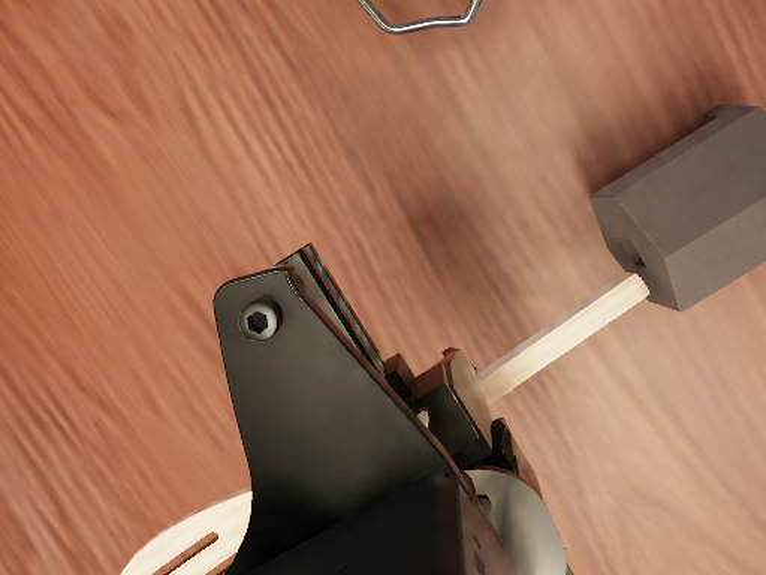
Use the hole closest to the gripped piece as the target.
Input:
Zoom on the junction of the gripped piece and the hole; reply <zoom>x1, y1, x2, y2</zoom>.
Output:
<zoom>490, 180, 690, 380</zoom>
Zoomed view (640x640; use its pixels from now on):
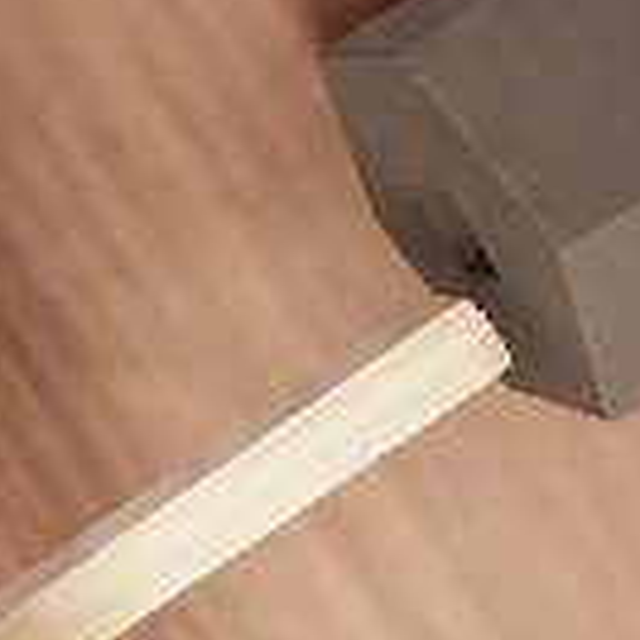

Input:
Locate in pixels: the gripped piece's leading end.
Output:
x=476, y=325

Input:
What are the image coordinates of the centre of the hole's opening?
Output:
x=455, y=233

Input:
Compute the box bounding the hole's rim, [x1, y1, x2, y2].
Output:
[411, 186, 501, 281]

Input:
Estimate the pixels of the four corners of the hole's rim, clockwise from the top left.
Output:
x=411, y=186, x=449, y=191, x=501, y=281, x=461, y=272

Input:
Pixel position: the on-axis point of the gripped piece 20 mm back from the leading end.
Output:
x=259, y=476

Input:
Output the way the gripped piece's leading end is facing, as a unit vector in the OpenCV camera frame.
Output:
[0.83, -0.56, 0.08]

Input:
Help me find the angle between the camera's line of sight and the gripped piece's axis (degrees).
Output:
69

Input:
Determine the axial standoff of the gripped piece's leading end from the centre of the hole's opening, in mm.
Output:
2.8

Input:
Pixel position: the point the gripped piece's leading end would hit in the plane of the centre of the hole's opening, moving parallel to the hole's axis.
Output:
x=508, y=305

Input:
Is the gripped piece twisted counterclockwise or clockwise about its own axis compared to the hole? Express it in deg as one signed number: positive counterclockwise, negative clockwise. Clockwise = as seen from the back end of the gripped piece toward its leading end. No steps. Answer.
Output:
0

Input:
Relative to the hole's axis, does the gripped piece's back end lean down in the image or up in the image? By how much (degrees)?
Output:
3 deg down

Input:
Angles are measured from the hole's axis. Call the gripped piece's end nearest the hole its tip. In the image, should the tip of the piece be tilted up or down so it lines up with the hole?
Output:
down

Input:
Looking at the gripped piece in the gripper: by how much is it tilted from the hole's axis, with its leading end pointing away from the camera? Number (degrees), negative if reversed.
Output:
6
